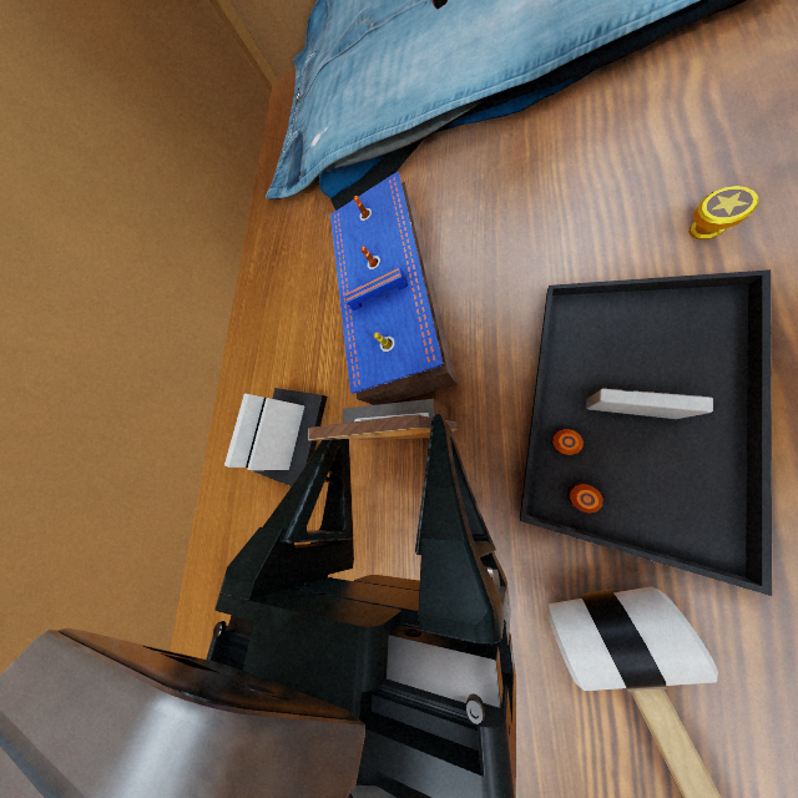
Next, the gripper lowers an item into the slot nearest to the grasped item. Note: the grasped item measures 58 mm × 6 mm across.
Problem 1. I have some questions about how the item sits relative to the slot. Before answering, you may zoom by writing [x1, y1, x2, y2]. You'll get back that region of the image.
[320, 320, 540, 540]
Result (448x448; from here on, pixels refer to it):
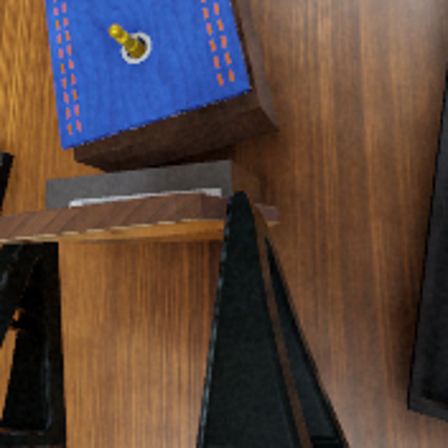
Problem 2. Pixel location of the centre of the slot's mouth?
(140,205)
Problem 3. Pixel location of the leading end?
(207,223)
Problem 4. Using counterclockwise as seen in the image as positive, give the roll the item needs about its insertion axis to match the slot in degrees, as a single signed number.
-2
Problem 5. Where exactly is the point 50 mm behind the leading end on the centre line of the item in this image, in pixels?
(160,222)
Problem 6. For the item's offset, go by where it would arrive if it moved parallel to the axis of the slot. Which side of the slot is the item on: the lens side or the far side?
the lens side
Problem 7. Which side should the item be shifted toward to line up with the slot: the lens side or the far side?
the far side
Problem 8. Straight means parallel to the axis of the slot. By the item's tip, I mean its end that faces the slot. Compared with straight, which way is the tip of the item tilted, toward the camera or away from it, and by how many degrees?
Away from the camera, 2°
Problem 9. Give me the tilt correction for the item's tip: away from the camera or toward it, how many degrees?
Toward the camera, 2°
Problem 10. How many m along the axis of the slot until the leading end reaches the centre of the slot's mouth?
0.0023 m
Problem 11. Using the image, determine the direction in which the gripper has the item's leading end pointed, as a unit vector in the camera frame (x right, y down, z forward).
[0.38, 0.12, 0.92]
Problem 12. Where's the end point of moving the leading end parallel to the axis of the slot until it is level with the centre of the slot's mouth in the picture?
(209,224)
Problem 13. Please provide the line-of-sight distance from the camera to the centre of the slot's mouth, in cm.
21.8 cm
